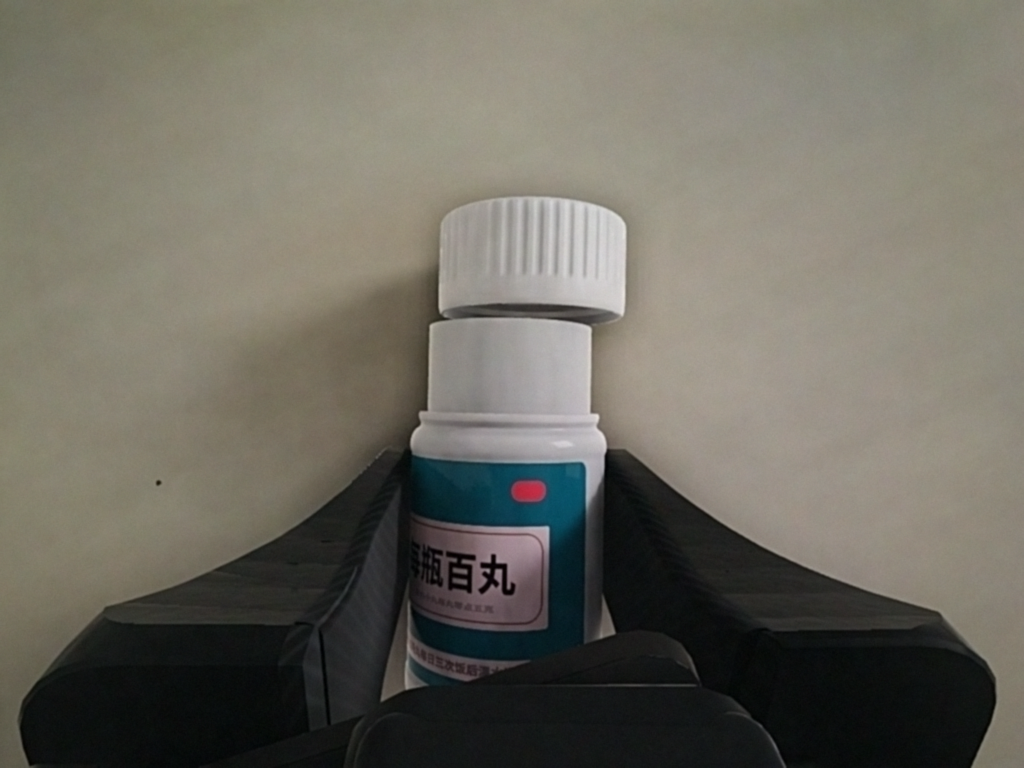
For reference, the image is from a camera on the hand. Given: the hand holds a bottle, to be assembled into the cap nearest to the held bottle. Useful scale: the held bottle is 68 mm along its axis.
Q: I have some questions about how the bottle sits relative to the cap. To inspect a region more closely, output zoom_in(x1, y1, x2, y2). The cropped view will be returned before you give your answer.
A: zoom_in(290, 90, 890, 690)
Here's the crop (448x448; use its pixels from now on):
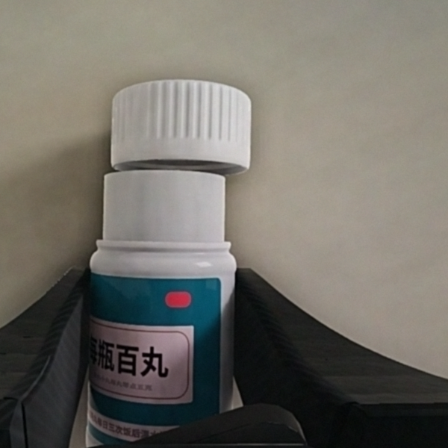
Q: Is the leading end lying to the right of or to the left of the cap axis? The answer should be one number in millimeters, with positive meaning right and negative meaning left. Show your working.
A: Leading end at (164, 178), cap at (180, 169)
Gap along the axis ≈ 2.7 mm
Pushed straight in, it lands at (164, 167)
Its miss has a component of 15.1 px left
Scale that way ≈ 3.9 px/mm
Offset = 15.1 / 3.9 = 3.9 mm
Answer: -3.9
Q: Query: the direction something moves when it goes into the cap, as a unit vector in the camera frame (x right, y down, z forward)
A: [0.02, -1.00, 0.02]
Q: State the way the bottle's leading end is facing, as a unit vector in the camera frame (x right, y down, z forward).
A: [0.02, -1.00, 0.03]
